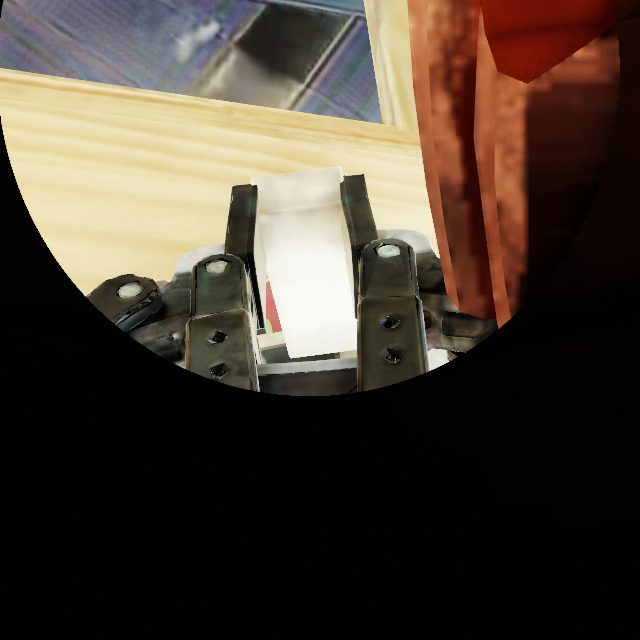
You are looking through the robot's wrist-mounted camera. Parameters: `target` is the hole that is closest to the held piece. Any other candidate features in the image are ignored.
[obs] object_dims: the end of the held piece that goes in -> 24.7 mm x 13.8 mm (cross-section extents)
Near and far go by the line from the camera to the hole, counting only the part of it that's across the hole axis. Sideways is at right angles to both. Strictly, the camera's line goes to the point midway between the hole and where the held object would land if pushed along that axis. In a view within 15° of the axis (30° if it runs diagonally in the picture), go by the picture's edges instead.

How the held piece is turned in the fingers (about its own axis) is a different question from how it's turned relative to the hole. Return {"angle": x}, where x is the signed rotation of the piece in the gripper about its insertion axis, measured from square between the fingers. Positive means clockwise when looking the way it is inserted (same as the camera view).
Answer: {"angle": -2}
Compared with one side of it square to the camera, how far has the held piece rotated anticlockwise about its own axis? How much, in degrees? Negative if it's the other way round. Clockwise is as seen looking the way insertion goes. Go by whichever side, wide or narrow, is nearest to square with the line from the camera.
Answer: -3
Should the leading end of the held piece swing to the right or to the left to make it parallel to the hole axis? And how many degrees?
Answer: right, 6°
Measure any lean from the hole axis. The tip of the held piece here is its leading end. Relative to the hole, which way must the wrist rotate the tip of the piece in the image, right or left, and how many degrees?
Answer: Right, 6 degrees
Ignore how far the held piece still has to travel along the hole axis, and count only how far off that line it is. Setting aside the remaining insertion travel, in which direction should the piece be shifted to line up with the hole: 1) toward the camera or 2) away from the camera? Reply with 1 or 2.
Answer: 1
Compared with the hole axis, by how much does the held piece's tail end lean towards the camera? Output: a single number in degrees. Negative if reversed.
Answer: -2
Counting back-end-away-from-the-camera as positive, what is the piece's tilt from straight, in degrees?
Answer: 2 degrees
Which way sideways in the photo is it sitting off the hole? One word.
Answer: right
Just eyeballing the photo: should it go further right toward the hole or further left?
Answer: It should go further left.
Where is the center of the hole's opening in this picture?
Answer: (297, 363)
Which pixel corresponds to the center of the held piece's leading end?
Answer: (323, 337)
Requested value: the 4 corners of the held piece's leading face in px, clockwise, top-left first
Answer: (286, 325), (355, 316), (360, 350), (289, 359)
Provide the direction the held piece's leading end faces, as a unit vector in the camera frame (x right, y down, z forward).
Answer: [0.09, 0.54, 0.84]
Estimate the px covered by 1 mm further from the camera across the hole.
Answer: 2.5
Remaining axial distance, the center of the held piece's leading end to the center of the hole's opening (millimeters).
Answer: 6.0 mm
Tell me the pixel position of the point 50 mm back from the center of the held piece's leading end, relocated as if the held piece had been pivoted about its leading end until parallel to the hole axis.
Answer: (291, 260)
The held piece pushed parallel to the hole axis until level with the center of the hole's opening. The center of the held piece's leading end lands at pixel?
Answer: (326, 345)
